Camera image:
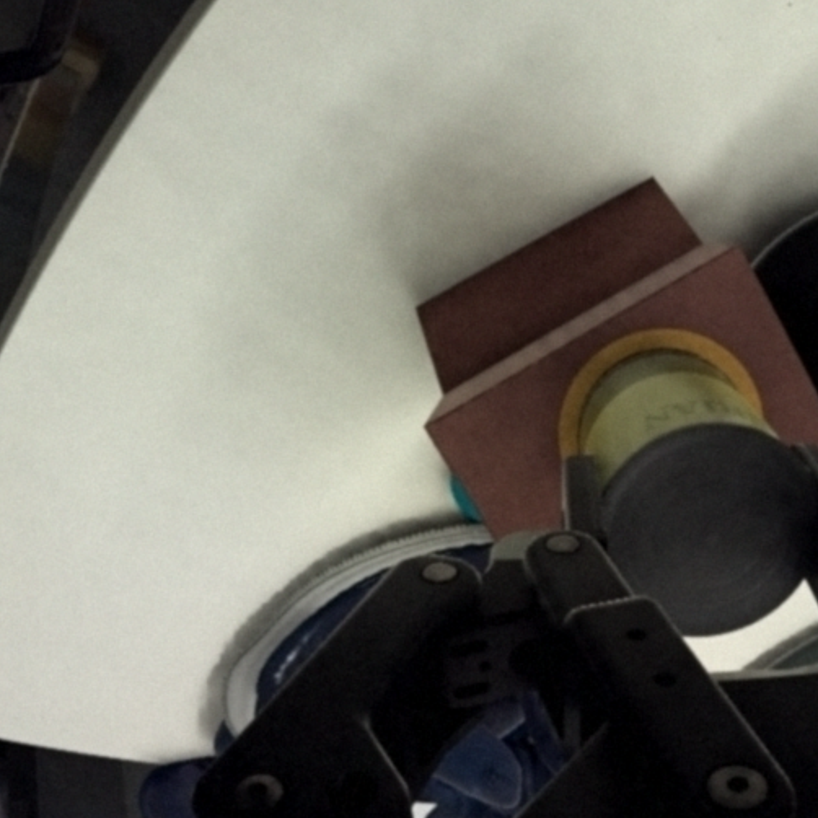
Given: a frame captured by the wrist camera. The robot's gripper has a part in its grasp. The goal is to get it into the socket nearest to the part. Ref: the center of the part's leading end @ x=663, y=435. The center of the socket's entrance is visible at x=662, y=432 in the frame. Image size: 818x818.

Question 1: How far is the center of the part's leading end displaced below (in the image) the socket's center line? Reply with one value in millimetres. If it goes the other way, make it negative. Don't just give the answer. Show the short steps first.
Leading end at x=663, y=435, socket at x=662, y=432
Gap along the axis ≈ 9.3 mm
Pushed straight in, it lands at x=658, y=427
Its miss has a component of 5.3 px up in the image
Scale that way ≈ 3.71 px/mm
Offset = 5.3 / 3.71 = 1.4 mm
Final answer: -1.4
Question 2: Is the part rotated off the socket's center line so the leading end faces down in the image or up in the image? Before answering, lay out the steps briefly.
Leading end at x=663, y=435
50 mm back along its center line: x=699, y=514
If it were straight, that would be at x=700, y=491
The difference has a component of 22.6 px down in the image
At about 4.87 px/mm, that's 22.6 / 4.87 = 4.6 mm
Its rear end leans asin(4.6 / 50) = 5° that way, so its leading end points up in the image
Final answer: Up
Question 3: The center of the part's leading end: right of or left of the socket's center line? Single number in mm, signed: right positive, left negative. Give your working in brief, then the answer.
Leading end at x=663, y=435, socket at x=662, y=432
Gap along the axis ≈ 9.3 mm
Pushed straight in, it lands at x=658, y=427
Its miss has a component of 4.3 px left
Scale that way ≈ 3.75 px/mm
Offset = 4.3 / 3.75 = 1.1 mm
Final answer: -1.1
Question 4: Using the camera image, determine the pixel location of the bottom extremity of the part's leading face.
x=660, y=515
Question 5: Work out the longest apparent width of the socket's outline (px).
170 px
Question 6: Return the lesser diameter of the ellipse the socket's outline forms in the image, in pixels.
163 px
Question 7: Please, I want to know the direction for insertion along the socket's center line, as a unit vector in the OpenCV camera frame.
[-0.01, -0.14, 0.99]
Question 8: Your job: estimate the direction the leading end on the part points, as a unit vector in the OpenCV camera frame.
[-0.01, -0.23, 0.97]
